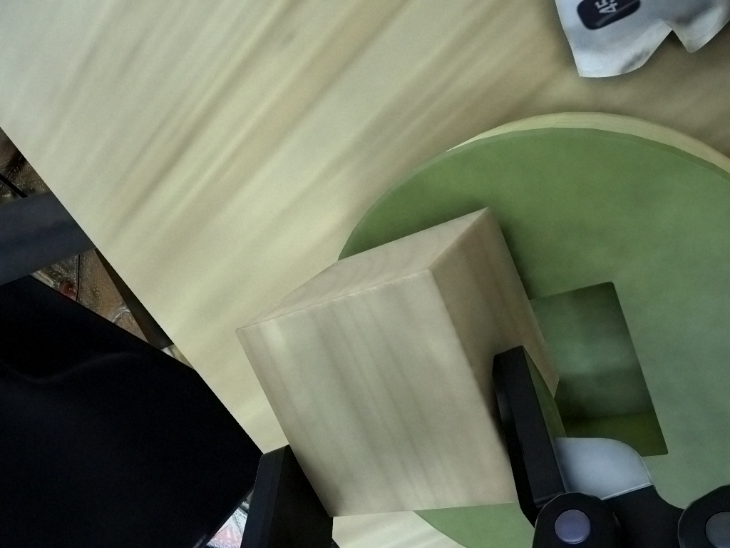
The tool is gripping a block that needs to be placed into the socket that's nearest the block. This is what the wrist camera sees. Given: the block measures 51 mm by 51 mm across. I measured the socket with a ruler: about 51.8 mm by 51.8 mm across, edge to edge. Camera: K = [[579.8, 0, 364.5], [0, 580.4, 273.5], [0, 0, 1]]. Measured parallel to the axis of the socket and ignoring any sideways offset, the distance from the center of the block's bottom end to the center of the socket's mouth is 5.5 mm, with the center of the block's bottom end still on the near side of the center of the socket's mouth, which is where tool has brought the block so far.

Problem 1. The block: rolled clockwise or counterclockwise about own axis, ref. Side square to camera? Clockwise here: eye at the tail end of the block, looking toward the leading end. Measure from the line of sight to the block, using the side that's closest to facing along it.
clockwise

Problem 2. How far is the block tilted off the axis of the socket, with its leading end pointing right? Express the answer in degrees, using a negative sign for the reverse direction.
0

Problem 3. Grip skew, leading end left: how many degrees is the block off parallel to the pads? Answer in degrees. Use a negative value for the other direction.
-14

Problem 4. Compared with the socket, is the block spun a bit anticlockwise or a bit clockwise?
anticlockwise

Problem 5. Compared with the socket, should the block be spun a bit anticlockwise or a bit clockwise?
clockwise

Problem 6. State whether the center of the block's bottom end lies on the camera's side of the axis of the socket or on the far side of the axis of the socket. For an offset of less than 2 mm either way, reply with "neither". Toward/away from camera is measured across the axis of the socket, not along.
camera's side

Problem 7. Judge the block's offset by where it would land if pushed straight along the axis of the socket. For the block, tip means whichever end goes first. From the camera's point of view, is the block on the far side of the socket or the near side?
The near side
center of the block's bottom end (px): (441, 316)
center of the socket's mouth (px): (544, 385)
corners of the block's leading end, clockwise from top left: (335, 261), (492, 204), (560, 378), (400, 408)
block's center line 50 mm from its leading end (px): (371, 408)
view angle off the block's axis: 30 degrees
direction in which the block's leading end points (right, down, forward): [0.41, -0.33, 0.85]
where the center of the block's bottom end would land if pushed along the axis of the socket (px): (447, 309)
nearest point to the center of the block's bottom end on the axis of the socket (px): (542, 394)
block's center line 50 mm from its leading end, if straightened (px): (372, 408)
